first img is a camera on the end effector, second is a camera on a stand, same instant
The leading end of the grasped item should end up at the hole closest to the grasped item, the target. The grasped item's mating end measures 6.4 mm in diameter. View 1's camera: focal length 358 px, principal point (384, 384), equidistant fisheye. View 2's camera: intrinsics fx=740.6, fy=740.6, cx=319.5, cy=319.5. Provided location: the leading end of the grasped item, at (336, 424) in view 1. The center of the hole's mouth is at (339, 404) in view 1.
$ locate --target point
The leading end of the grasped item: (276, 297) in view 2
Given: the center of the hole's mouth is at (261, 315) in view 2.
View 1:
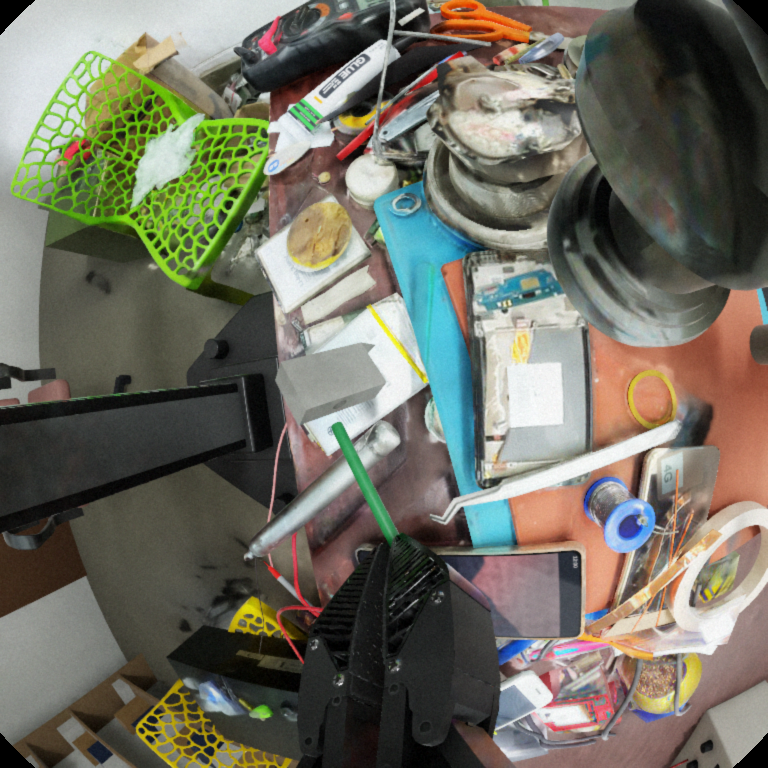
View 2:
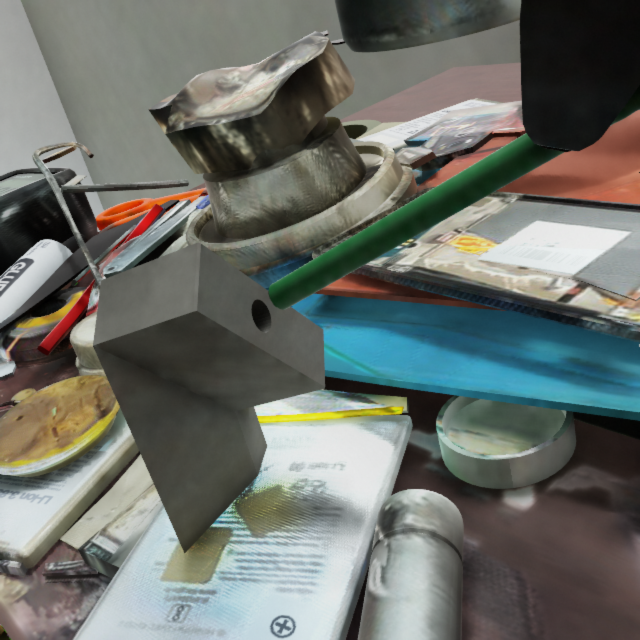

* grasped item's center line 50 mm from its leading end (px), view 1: (379, 510)
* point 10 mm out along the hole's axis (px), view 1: (349, 420)
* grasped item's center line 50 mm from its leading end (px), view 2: (470, 185)
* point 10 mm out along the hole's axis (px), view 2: (296, 304)
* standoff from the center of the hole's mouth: 9.4 mm
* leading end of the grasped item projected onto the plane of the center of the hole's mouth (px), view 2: (242, 309)
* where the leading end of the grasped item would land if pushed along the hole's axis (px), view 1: (327, 409)

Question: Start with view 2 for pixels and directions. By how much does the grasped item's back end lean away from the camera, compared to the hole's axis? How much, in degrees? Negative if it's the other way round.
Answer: -3

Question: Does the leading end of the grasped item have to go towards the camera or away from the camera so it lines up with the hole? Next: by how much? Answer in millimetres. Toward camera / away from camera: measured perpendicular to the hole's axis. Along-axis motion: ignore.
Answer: away, 6.9 mm

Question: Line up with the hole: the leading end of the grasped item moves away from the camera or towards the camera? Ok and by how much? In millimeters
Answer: away, 6.9 mm

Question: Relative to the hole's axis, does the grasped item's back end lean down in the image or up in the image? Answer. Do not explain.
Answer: up

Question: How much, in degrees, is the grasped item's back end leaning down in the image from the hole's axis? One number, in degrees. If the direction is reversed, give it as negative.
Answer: -10

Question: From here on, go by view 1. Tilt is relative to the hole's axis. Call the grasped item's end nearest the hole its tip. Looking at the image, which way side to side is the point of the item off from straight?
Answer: Right

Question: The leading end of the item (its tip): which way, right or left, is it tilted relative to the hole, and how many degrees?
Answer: Right, 4°
